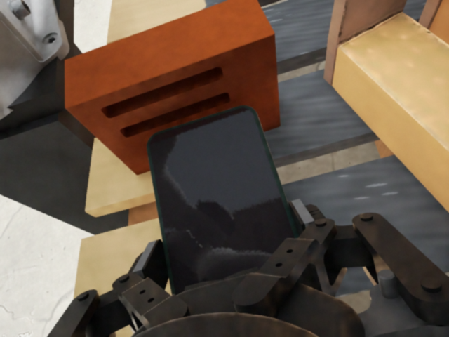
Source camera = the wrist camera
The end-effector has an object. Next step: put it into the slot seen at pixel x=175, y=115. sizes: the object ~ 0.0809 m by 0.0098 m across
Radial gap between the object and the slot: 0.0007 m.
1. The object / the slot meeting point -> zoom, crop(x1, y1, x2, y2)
crop(40, 40, 300, 300)
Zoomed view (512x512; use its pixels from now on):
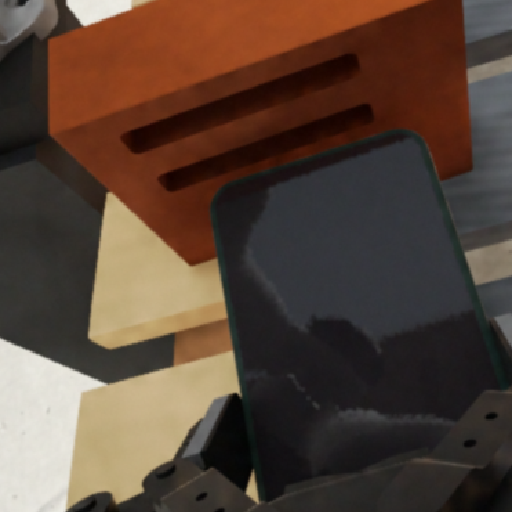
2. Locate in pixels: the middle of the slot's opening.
(266, 148)
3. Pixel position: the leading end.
(313, 159)
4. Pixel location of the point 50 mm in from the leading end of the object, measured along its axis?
(345, 286)
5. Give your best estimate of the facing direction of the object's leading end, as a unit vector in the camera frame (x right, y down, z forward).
[-0.24, -0.90, 0.37]
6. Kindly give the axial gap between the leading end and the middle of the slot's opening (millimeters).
9 mm
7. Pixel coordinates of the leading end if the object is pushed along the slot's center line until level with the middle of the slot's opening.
(308, 141)
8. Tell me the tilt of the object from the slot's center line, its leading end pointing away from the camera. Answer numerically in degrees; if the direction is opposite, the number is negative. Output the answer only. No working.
-7
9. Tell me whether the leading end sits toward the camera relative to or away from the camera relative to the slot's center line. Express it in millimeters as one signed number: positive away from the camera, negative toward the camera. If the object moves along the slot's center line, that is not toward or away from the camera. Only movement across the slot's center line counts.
1
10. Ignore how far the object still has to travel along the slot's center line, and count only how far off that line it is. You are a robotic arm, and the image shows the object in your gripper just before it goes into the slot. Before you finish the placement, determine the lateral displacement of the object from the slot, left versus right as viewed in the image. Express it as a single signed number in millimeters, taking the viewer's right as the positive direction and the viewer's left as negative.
+16 mm
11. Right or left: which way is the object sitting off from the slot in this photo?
right
